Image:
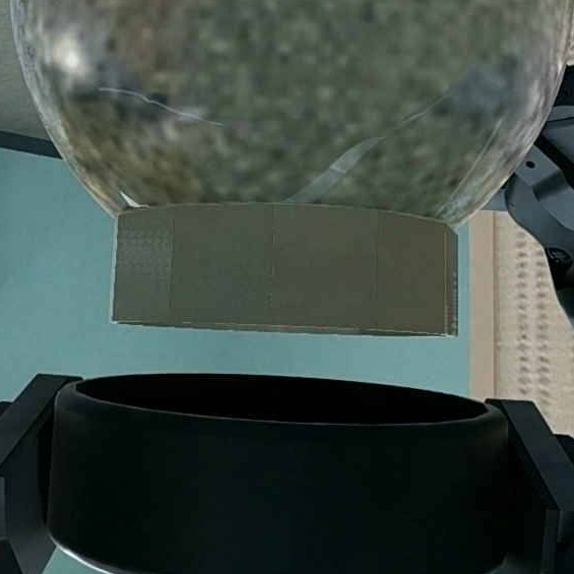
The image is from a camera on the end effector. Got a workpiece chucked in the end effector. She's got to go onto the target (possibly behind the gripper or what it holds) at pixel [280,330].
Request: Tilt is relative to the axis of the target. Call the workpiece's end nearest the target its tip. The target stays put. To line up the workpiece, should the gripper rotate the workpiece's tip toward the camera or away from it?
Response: Rotate the tip 4° away from the camera.
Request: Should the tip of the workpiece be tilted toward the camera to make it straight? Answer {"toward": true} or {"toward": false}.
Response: {"toward": false}
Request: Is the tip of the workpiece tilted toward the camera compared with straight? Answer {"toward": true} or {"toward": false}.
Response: {"toward": true}
